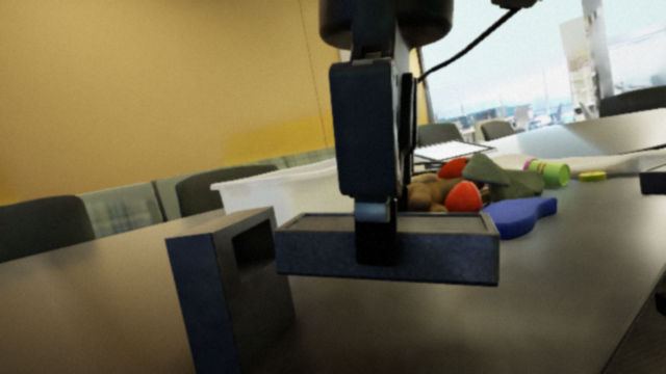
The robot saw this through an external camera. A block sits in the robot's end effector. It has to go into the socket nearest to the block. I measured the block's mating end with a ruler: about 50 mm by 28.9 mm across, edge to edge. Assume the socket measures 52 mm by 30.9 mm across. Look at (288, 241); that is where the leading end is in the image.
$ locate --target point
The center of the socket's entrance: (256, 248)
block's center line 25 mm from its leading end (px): (325, 242)
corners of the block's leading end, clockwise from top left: (271, 229), (300, 212), (302, 250), (275, 275)
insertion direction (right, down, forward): [-0.93, 0.15, 0.32]
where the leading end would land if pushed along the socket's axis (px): (254, 244)
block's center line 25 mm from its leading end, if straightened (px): (323, 237)
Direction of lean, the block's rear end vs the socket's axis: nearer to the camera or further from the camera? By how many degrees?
4° further
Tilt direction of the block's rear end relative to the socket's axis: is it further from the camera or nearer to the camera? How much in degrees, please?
4° further
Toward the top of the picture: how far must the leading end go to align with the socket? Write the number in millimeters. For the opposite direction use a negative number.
-2.5
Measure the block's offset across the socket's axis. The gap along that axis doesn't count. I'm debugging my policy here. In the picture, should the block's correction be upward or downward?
Downward
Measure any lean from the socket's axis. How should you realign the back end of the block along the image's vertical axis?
Tilt it up
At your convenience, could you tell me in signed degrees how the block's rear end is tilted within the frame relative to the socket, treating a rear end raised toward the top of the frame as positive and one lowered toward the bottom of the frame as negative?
-7°
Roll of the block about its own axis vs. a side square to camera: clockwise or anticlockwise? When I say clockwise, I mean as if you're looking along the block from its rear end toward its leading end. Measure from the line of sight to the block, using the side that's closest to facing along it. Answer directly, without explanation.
anticlockwise
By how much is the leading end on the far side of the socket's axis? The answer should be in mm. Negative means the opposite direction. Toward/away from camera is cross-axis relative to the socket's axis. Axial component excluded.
-1.4
